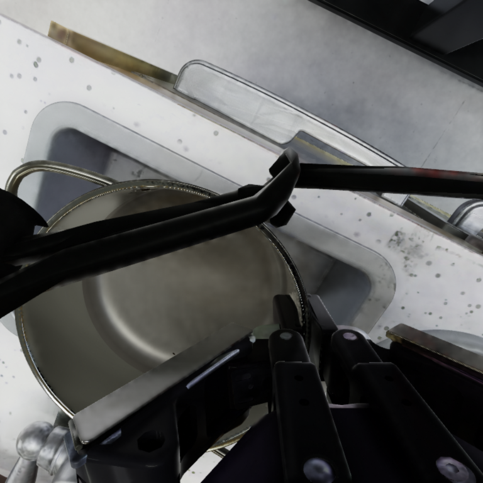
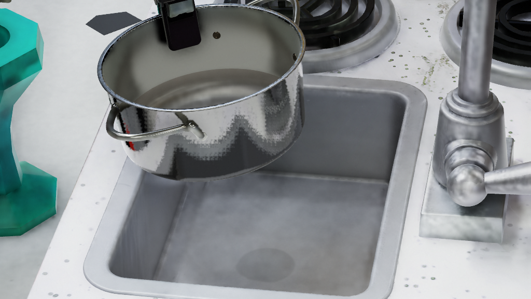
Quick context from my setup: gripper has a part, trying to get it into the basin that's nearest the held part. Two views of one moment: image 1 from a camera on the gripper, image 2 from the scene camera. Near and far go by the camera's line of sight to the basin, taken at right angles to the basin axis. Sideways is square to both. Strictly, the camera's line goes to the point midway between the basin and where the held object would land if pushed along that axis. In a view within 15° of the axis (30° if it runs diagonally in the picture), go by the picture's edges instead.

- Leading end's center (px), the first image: [189, 282]
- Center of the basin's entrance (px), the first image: [175, 300]
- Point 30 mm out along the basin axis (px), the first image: [160, 323]
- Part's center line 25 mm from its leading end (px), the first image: [179, 298]
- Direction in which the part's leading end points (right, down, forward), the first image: [0.08, -0.24, 0.97]
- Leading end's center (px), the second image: [215, 137]
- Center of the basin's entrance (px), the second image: [265, 178]
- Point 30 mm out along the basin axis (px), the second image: [264, 139]
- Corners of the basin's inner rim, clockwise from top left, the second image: [177, 76], [410, 92], [367, 298], [101, 275]
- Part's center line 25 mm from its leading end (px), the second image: [209, 103]
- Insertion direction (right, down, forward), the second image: [0.03, 0.83, 0.56]
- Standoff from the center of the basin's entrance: 2.53 cm
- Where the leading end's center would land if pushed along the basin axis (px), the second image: [216, 170]
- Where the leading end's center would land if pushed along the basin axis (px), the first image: [199, 265]

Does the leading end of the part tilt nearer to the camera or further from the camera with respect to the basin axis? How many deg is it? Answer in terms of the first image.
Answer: 6.2° further

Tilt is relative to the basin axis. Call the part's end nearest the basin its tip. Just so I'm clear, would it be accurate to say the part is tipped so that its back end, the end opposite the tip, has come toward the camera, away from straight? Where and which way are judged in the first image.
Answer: Yes

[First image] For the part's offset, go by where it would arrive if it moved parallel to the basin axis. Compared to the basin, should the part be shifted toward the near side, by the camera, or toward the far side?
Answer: Toward the far side, 32.8 mm.

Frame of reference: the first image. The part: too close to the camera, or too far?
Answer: Too close

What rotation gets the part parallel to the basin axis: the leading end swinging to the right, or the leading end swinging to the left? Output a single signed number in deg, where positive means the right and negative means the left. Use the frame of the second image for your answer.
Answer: -6.0

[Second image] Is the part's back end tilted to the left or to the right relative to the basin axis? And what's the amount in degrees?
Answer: 6.0° left
